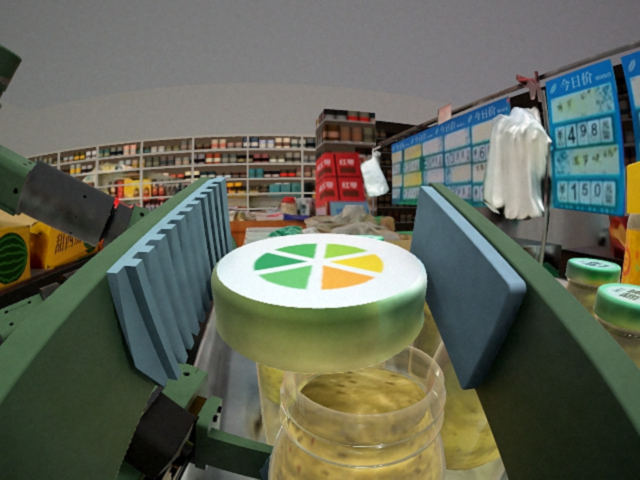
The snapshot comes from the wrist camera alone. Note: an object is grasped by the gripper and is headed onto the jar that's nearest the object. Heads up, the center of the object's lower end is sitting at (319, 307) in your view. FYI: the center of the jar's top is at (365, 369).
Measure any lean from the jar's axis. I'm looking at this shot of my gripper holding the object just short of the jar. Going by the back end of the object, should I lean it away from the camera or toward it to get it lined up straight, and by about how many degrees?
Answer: Away from the camera, 9°
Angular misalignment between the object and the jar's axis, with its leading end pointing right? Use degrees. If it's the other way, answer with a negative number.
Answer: -1
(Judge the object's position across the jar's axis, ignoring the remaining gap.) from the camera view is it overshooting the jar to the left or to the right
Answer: to the left
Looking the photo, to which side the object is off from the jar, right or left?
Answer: Left
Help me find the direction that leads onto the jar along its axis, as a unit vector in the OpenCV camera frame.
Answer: [0.01, 0.99, 0.12]
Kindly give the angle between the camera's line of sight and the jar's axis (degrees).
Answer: 59°
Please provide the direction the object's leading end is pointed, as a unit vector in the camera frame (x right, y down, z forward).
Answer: [0.01, 0.96, 0.28]
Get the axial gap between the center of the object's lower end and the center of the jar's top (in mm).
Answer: 18.7 mm
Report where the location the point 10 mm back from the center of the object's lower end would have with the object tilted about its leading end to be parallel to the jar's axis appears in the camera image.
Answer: (318, 269)
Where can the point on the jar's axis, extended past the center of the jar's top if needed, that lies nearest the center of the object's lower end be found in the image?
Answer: (368, 307)
